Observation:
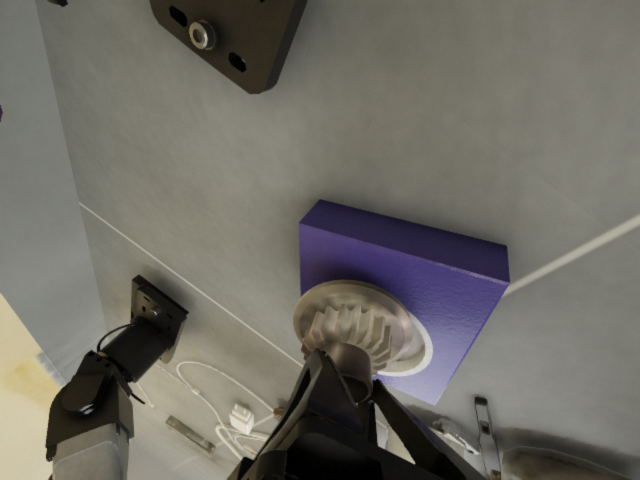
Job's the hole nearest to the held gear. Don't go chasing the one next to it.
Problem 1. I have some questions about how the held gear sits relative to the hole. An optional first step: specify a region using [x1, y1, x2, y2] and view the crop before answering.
[190, 180, 480, 470]
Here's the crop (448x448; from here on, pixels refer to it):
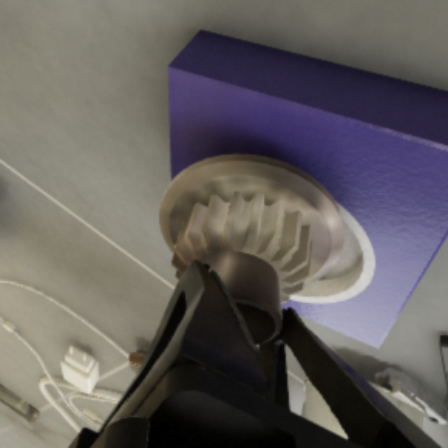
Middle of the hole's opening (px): (277, 242)
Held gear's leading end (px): (249, 223)
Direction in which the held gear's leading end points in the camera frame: [0.19, -0.54, 0.82]
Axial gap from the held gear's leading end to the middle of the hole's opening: 13.2 mm
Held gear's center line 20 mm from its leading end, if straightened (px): (232, 261)
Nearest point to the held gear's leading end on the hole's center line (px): (268, 265)
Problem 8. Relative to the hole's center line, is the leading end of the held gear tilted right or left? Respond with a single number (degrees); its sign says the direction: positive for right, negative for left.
-12
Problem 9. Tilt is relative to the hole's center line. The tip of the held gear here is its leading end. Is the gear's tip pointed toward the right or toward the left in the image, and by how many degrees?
Toward the left, 12°
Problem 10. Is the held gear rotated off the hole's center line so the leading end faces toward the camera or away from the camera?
Away
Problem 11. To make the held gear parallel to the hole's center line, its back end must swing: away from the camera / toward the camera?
Away
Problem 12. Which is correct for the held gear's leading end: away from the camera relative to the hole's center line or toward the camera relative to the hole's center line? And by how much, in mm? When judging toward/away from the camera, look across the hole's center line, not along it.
23.3 mm toward
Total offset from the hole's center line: 27.5 mm
